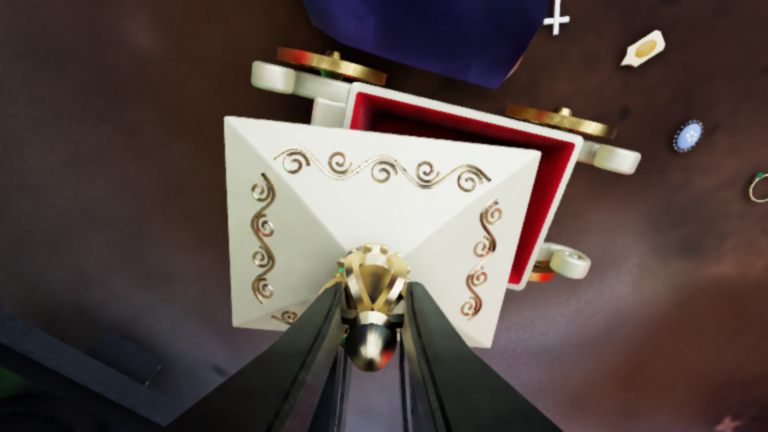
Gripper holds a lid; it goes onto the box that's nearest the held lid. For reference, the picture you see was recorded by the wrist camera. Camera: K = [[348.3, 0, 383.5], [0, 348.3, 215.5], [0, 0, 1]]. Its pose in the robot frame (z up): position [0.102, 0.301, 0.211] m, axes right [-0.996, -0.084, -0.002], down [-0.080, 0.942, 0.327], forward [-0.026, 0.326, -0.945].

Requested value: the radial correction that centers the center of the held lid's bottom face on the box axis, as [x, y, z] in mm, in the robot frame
[-26.8, -13.4, 0.0]
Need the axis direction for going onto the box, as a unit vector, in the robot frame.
[0.00, 0.00, -1.00]
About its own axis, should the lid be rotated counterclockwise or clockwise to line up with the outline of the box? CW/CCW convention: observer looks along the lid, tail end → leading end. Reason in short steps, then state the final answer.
Across its leading end, its midline runs from (232, 229) to (510, 256)
Matched to the box, that would run from (232, 213) to (505, 270)
So it's rolled about 7° counterclockwise
Answer: clockwise
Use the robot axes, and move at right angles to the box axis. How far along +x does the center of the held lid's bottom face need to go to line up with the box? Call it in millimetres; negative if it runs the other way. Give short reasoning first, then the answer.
Move right ≈ 29.6 mm, along [-0.95, -0.31, 0.00]
Move to the far side ≈ -4.4 mm, along [-0.31, 0.95, 0.00]
x: 29.6 × -0.95 + -4.4 × -0.31 = -26.8 mm
Answer: -26.8
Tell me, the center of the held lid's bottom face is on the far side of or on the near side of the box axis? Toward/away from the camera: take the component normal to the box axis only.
far side
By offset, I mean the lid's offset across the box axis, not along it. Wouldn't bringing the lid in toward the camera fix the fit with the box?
Yes
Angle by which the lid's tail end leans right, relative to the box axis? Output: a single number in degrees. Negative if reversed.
1
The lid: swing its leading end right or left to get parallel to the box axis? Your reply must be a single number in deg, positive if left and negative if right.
-1
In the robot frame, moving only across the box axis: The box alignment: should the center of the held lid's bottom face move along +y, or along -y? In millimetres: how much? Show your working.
Move right ≈ 29.6 mm, along [-0.95, -0.31, 0.00]
Move to the far side ≈ -4.4 mm, along [-0.31, 0.95, 0.00]
y: 29.6 × -0.31 + -4.4 × 0.95 = -13.4 mm
Answer: -y, 13.4 mm
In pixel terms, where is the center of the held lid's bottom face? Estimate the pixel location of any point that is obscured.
(374, 243)
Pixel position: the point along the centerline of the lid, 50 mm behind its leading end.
(370, 338)
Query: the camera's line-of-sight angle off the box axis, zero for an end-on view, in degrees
19°
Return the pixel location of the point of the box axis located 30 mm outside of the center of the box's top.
(461, 223)
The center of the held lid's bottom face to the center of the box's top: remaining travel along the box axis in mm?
20.0 mm
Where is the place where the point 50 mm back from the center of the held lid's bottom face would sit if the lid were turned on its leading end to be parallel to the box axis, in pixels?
(367, 335)
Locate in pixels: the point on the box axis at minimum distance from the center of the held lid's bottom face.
(455, 213)
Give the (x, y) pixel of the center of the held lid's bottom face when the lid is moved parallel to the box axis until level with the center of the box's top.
(375, 223)
